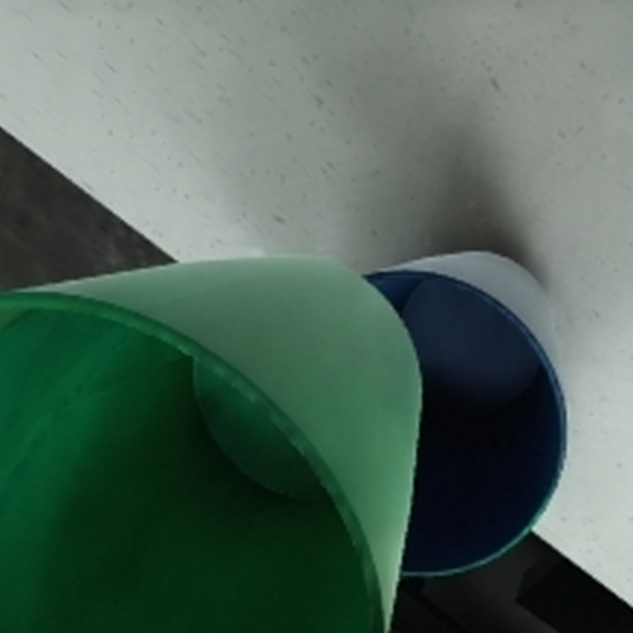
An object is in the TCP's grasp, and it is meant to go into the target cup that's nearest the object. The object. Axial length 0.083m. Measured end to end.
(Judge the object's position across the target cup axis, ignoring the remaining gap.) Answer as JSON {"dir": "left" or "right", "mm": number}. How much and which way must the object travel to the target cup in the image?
{"dir": "right", "mm": 15.0}
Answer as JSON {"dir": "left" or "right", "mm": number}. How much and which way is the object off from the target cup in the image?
{"dir": "left", "mm": 15.0}
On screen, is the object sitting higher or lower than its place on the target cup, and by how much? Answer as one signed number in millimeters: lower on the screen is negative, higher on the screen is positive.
+23.3 mm
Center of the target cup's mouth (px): (404, 441)
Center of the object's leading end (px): (302, 387)
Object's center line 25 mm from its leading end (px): (259, 434)
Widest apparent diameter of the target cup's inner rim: 304 px
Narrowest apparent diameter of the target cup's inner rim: 283 px
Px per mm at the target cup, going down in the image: 3.8
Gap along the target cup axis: 33.4 mm
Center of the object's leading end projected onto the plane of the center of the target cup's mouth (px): (351, 338)
